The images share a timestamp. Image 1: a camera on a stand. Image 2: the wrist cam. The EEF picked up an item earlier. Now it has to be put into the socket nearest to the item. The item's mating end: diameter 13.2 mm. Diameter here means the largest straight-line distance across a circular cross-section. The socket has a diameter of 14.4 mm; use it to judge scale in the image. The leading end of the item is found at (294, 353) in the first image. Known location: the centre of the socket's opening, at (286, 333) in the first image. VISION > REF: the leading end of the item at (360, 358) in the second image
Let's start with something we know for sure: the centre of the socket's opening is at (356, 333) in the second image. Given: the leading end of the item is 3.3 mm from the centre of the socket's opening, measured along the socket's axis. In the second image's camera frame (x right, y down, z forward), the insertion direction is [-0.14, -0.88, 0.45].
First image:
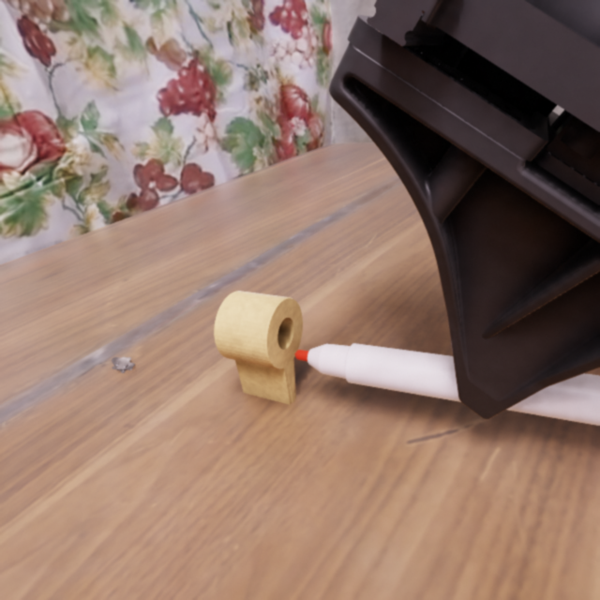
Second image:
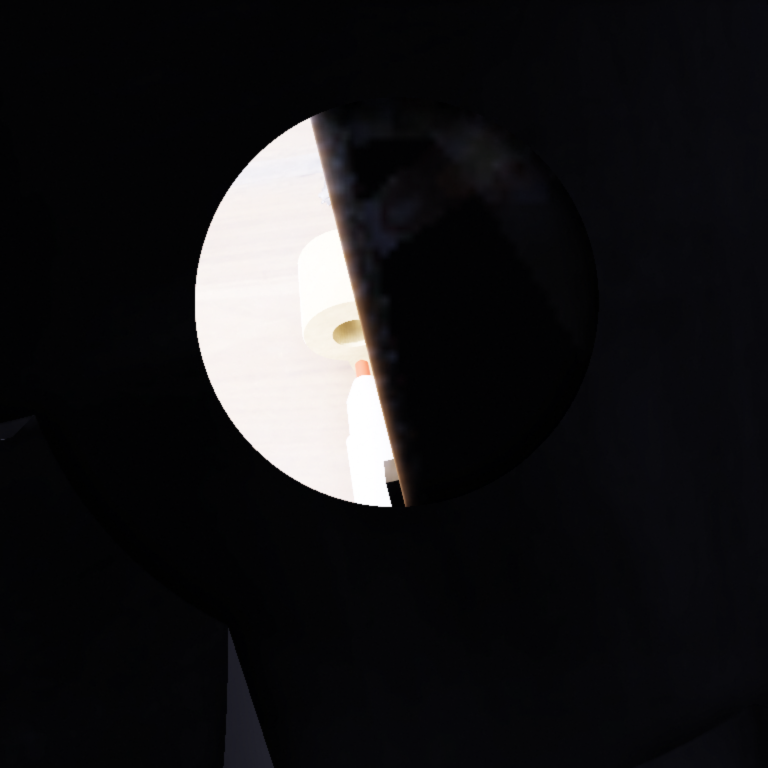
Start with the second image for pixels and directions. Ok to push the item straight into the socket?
No. Move the item 10 mm nearer to the camera. Then guide it straight in.
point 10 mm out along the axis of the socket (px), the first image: (306, 337)
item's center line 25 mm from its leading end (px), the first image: (346, 362)
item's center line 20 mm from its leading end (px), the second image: (370, 414)
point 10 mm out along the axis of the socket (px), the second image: (359, 362)
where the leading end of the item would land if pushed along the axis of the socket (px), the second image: (359, 350)
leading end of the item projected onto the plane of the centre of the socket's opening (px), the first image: (287, 352)
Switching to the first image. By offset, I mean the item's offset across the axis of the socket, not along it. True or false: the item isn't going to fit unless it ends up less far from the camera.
True
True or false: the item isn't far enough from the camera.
False
